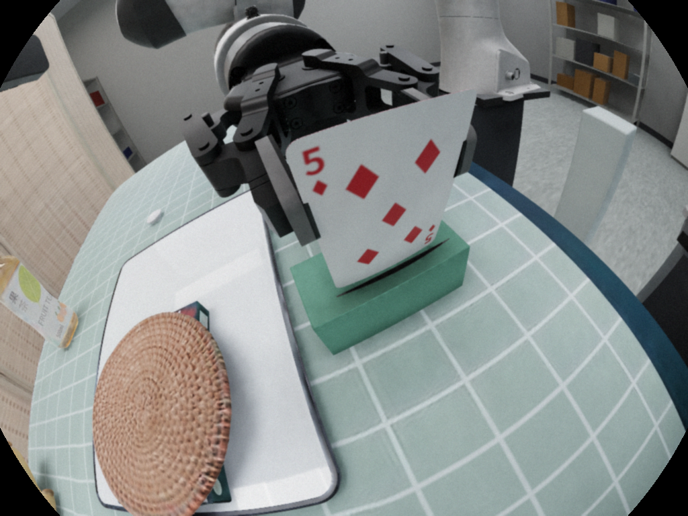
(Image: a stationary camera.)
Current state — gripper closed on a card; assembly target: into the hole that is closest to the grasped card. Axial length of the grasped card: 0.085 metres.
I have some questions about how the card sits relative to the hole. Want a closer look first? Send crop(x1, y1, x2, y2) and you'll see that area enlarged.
crop(250, 60, 560, 370)
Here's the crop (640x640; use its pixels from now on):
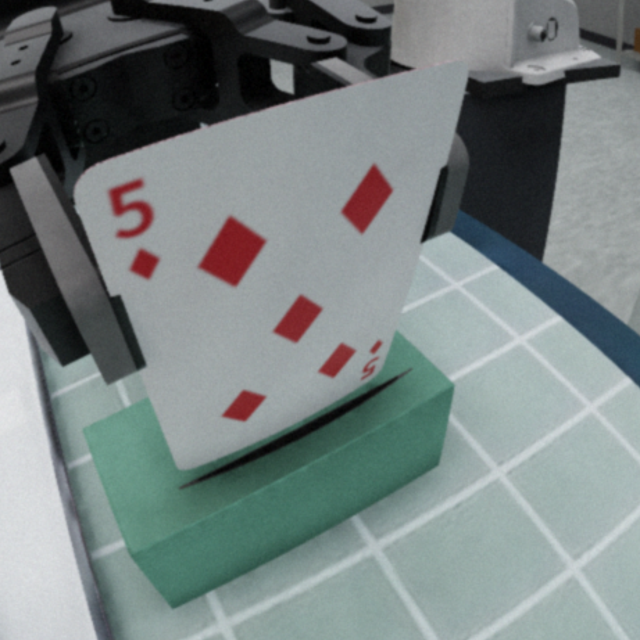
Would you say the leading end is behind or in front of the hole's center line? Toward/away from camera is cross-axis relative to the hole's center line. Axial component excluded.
behind
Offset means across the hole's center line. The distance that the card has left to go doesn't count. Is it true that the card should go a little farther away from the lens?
No
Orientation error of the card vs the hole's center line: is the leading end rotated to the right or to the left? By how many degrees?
7 degrees left
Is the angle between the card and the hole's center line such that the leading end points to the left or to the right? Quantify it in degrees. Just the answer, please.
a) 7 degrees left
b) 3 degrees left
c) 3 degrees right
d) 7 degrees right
a
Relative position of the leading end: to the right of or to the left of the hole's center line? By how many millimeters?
4 mm left
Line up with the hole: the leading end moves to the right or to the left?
right
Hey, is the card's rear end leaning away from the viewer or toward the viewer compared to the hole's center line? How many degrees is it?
14 degrees toward
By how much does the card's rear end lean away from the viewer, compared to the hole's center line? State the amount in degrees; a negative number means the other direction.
-14
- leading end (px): [286, 423]
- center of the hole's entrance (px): [306, 429]
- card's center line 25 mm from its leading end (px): [291, 369]
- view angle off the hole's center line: 38 degrees
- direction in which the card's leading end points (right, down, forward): [0.11, 0.45, 0.89]
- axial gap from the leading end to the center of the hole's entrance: 2 mm
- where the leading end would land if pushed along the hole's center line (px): [287, 429]
